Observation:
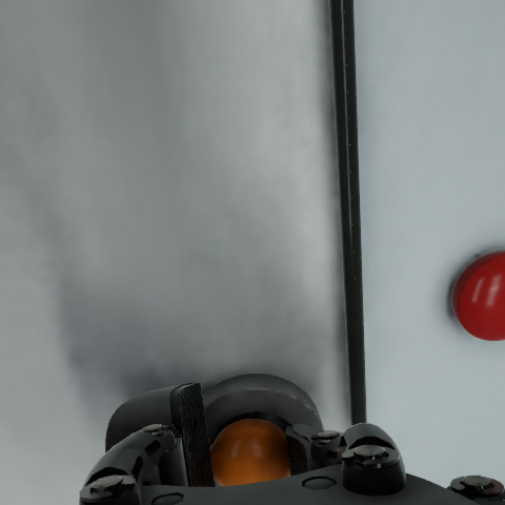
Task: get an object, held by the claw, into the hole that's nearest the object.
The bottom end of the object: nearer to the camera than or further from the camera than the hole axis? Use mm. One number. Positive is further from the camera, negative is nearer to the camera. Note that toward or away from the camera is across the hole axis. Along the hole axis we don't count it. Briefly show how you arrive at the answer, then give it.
Leading end at [251, 451], hole at [255, 449]
Gap along the axis ≈ 2.5 mm
Pushed straight in, it lands at [251, 446]
Its miss has a component of 3.4 px nearer to the camera
Scale that way ≈ 2.14 px/mm
Offset = 3.4 / 2.14 = 1.6 mm
So: -1.6
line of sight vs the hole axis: 40°
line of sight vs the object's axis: 39°
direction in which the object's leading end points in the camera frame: [-0.02, -0.39, 0.92]
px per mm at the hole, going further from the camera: 2.1
